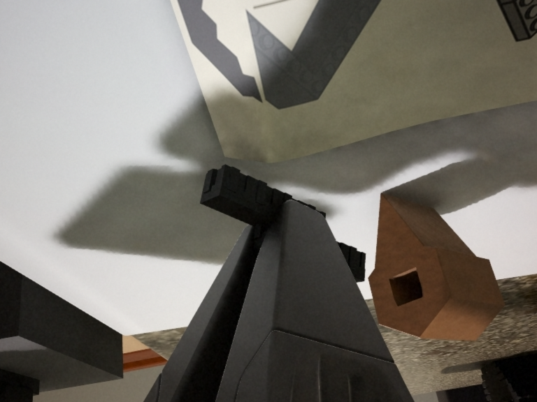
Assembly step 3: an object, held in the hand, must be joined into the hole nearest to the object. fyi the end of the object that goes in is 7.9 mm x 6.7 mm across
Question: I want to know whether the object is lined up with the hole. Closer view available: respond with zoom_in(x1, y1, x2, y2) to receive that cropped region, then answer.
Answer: zoom_in(290, 190, 450, 350)
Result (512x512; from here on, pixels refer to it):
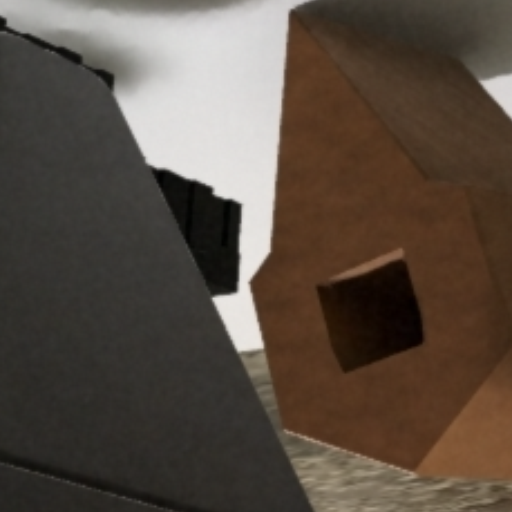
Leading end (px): [208, 256]
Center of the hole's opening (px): [370, 312]
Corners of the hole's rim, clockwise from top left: [315, 284], [401, 247], [428, 341], [338, 375]
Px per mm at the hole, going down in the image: 12.4
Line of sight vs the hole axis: 36 deg
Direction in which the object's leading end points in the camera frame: [0.77, 0.36, 0.53]
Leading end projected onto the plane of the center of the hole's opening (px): [380, 282]
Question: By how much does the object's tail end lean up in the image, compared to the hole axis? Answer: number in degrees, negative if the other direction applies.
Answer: 11
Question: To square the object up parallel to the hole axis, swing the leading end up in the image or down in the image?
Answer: Up
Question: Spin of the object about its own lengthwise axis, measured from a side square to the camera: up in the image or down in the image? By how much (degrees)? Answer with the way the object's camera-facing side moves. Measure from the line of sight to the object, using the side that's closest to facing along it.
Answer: Up, 25 deg
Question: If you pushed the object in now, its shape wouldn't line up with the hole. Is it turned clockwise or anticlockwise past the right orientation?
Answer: It's turned clockwise past it.
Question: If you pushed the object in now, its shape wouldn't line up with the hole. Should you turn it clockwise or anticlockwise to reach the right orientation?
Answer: Turn it anticlockwise.
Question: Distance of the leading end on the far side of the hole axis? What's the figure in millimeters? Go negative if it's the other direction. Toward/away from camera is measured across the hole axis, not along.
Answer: -0.6
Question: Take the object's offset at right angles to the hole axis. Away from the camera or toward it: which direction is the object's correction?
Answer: Away from the camera.
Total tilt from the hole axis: 11 deg
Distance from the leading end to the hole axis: 2.6 mm
